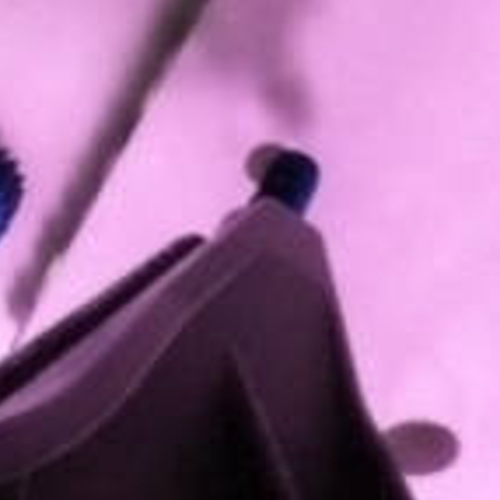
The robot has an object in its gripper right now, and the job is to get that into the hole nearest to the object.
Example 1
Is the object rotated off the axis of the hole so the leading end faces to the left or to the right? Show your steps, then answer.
Leading end at [295, 171]
10 mm back along its center line: [278, 205]
If it were straight, that would be at [289, 210]
The difference has a component of 11.5 px to the left
At about 6.73 px/mm, that's 11.5 / 6.73 = 1.7 mm
Its rear end leans asin(1.7 / 10) = 10° that way, so its leading end points to the right
Answer: right
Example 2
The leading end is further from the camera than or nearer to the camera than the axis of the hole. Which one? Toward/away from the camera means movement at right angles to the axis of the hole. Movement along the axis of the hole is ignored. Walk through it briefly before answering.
Leading end at [295, 171], hole at [271, 166]
Gap along the axis ≈ 9.2 mm
Pushed straight in, it lands at [299, 139]
Its miss has a component of 30.8 px nearer to the camera
Scale that way ≈ 5.05 px/mm
Offset = 30.8 / 5.05 = 6.1 mm
Answer: nearer
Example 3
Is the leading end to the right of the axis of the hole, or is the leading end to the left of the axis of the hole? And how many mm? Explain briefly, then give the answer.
Leading end at [295, 171], hole at [271, 166]
Gap along the axis ≈ 9.2 mm
Pushed straight in, it lands at [299, 139]
Its miss has a component of 23.7 px to the right
Scale that way ≈ 6.08 px/mm
Offset = 23.7 / 6.08 = 3.9 mm
Answer: right, 3.9 mm
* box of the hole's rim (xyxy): [244, 144, 298, 188]
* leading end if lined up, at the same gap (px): [265, 199]
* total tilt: 10°
